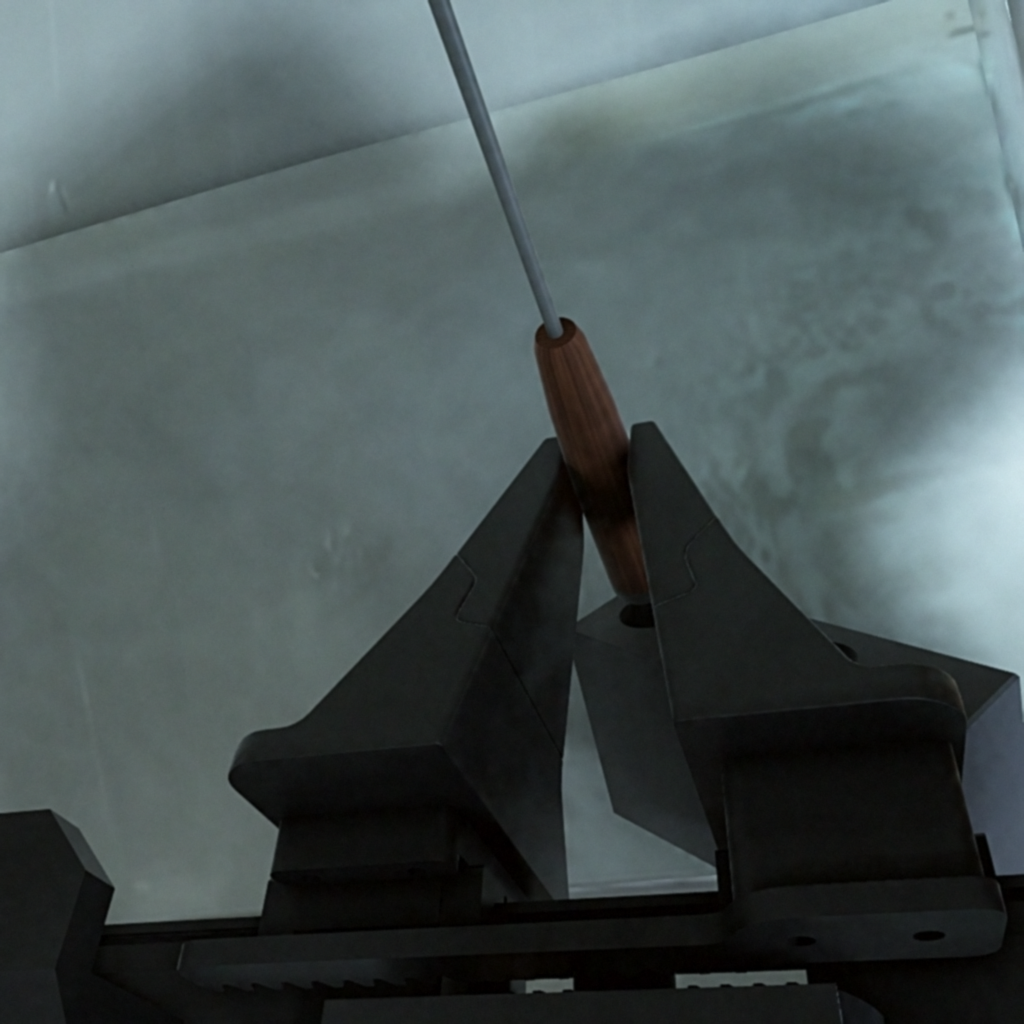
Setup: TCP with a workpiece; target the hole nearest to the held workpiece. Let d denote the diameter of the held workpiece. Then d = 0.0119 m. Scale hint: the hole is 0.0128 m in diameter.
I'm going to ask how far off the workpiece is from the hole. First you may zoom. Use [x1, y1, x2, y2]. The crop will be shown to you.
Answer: [460, 360, 800, 700]
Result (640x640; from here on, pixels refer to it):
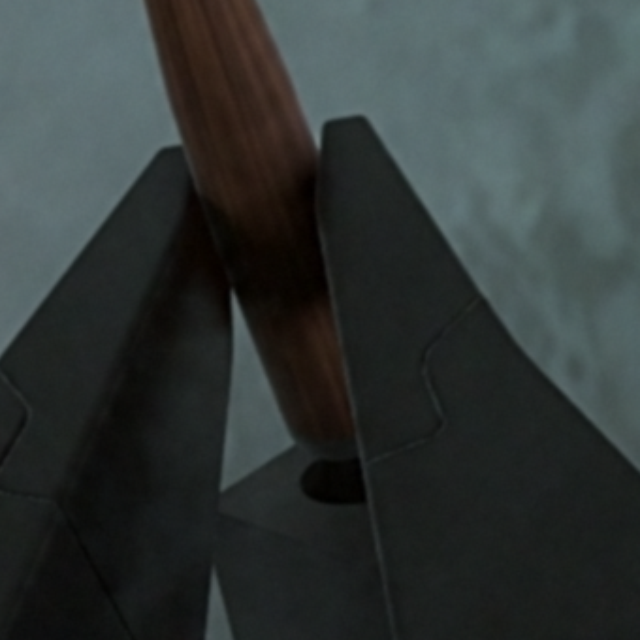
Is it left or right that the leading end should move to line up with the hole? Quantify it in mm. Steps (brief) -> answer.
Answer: Leading end at [345, 419], hole at [360, 472]
Gap along the axis ≈ 5.6 mm
Pushed straight in, it lands at [356, 466]
Its miss has a component of 2.6 px left
Scale that way ≈ 9.69 px/mm
Offset = 2.6 / 9.69 = 0.3 mm
Answer: 0.3 mm right
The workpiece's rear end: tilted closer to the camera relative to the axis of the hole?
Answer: Yes
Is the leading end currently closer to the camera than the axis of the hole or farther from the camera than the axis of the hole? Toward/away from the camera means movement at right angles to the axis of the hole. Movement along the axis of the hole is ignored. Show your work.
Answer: Leading end at [345, 419], hole at [360, 472]
Gap along the axis ≈ 5.6 mm
Pushed straight in, it lands at [356, 466]
Its miss has a component of 7.2 px farther from the camera
Scale that way ≈ 4.59 px/mm
Offset = 7.2 / 4.59 = 1.6 mm
Answer: Farther
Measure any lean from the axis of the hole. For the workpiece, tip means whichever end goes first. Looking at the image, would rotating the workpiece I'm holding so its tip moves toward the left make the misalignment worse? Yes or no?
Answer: No
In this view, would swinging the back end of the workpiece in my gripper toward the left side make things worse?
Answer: Yes
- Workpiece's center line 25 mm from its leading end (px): [297, 284]
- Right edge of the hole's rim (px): [421, 459]
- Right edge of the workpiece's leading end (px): [399, 405]
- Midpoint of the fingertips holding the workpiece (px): [283, 153]
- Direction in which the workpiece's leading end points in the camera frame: [0.28, 0.56, 0.78]
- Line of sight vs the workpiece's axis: 32°
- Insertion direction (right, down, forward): [0.25, 0.90, 0.36]
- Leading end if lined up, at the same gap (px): [349, 425]
